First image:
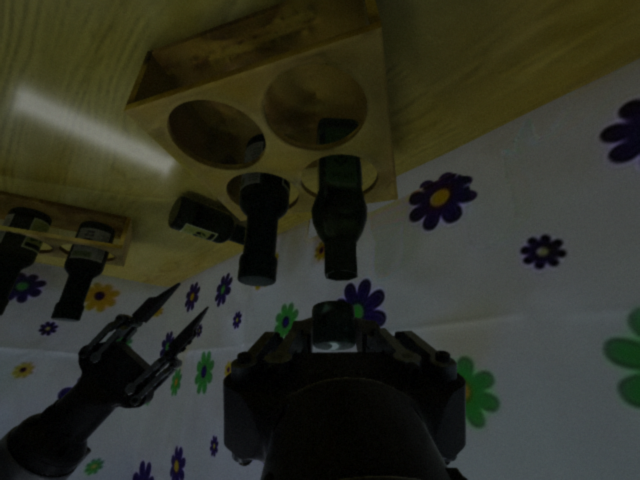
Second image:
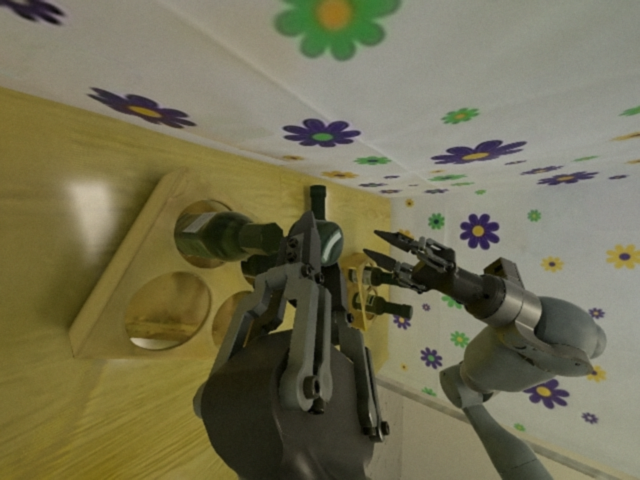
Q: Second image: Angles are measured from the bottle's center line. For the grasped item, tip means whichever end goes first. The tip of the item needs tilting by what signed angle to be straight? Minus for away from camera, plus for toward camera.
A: +4.5°
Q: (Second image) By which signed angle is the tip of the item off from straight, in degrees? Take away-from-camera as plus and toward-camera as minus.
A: +4.5°
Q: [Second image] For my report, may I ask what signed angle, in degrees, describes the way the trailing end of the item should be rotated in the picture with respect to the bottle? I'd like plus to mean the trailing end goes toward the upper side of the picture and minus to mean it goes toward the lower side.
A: +5.3°
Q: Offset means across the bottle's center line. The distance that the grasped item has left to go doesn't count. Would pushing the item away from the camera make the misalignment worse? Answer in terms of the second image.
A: Yes
